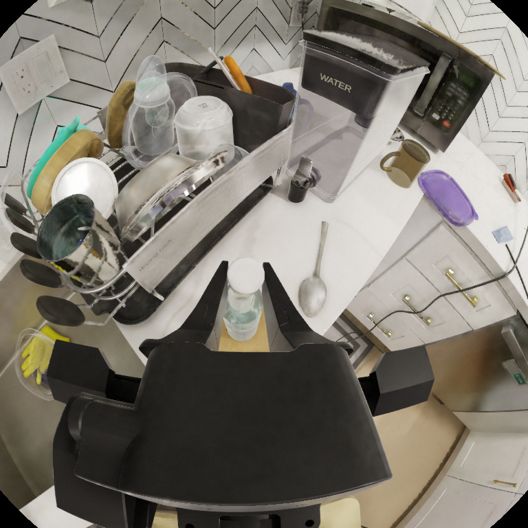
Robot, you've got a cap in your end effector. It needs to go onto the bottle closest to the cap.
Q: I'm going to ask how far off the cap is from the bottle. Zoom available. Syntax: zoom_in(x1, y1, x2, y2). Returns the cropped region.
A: zoom_in(220, 210, 320, 310)
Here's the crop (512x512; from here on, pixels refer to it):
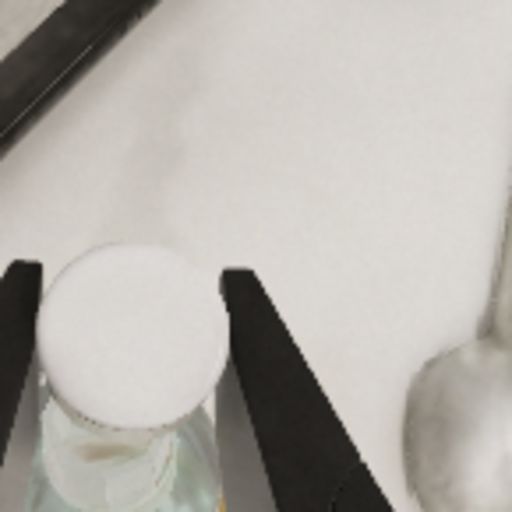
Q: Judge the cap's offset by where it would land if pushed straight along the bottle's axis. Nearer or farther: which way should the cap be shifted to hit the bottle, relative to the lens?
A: Nearer
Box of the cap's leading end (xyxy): [42, 270, 217, 442]
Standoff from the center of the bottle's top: 10.4 mm
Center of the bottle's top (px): [107, 417]
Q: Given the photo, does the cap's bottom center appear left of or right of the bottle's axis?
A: Right
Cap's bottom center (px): [129, 355]
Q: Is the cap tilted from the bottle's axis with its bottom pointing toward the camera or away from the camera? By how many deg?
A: Away, 15°
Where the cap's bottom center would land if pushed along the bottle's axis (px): [129, 383]
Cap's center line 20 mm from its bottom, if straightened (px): [131, 292]
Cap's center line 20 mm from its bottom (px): [132, 334]
